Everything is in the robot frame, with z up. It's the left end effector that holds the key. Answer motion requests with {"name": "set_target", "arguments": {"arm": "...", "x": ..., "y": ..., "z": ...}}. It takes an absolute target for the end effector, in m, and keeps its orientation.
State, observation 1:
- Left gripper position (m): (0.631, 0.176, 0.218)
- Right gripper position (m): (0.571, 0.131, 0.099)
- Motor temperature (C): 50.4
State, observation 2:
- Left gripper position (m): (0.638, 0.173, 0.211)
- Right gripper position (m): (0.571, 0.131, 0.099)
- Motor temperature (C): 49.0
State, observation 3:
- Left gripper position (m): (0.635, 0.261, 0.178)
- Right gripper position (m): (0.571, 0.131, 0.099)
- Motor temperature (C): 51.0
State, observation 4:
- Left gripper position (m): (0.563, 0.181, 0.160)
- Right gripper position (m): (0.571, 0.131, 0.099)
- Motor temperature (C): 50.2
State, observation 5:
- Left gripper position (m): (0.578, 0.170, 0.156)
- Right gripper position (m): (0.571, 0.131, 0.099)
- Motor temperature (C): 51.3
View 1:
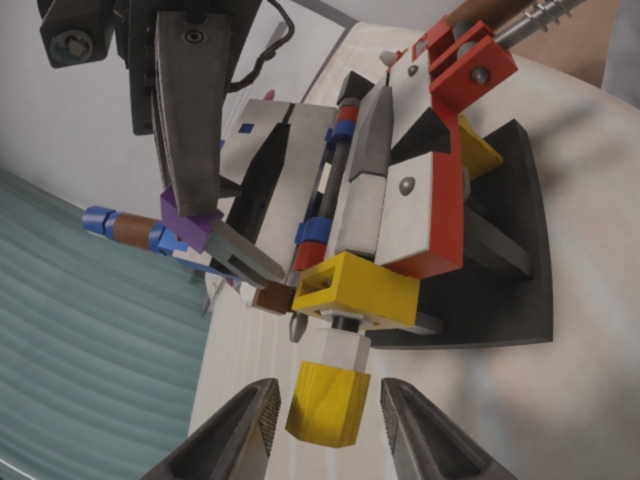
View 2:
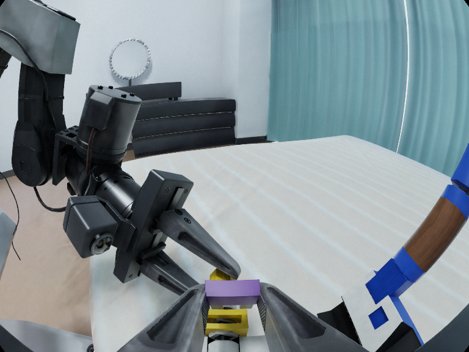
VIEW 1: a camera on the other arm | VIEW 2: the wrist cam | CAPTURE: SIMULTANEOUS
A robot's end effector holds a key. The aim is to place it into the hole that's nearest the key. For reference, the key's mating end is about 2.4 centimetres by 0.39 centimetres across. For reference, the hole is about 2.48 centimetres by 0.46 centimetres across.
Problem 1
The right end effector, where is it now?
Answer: (0.571, 0.131, 0.099)
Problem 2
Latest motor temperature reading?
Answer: 51.3 C
